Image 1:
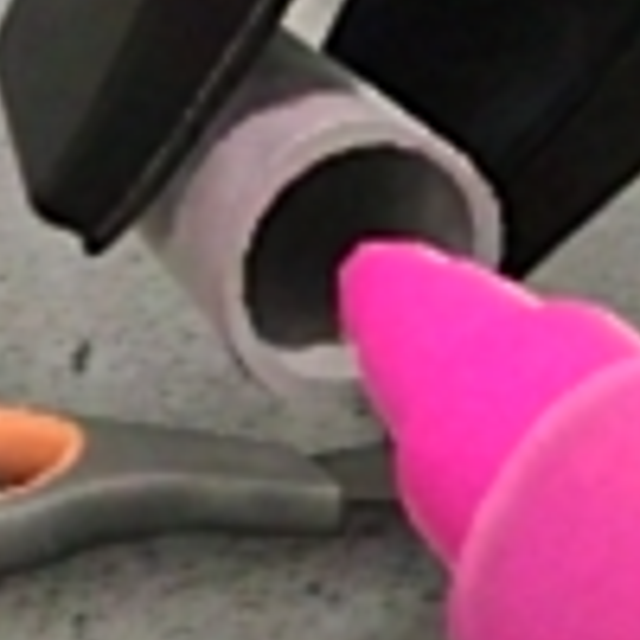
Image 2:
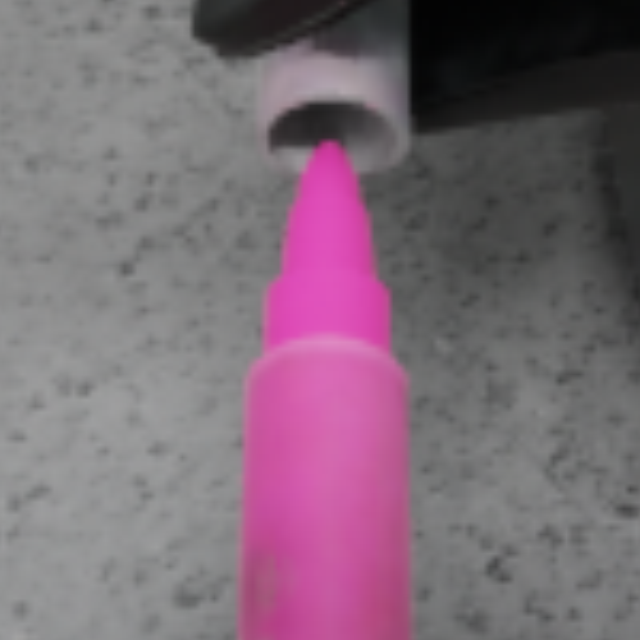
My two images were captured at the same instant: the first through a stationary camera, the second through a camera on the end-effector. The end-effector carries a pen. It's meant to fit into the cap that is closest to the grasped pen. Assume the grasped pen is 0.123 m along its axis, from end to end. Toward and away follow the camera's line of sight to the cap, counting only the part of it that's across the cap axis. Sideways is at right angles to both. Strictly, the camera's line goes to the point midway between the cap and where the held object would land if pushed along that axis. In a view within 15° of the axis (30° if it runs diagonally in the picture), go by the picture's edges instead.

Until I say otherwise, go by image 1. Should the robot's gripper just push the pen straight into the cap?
Yes. It's lined up and straight, so slide it straight in.

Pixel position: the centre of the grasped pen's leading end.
[361, 265]

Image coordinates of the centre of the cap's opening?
[361, 264]

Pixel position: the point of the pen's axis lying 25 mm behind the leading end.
[626, 534]

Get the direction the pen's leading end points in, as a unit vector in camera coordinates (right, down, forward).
[-0.29, -0.38, 0.88]

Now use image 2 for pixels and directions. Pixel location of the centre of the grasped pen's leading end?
[329, 144]

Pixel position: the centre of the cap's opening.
[331, 140]

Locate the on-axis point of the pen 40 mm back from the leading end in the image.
[326, 527]

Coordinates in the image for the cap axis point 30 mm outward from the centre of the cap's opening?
[331, 418]

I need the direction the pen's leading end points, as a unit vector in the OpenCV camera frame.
[-0.01, -0.94, 0.35]

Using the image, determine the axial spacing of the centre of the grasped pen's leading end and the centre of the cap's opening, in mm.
0.6 mm

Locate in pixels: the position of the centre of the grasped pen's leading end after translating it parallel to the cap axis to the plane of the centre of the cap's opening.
[329, 138]

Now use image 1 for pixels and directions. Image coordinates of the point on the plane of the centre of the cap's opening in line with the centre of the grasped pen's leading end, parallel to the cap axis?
[356, 260]

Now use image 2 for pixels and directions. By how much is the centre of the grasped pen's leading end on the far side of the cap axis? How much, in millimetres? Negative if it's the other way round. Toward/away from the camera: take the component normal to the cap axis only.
-0.3
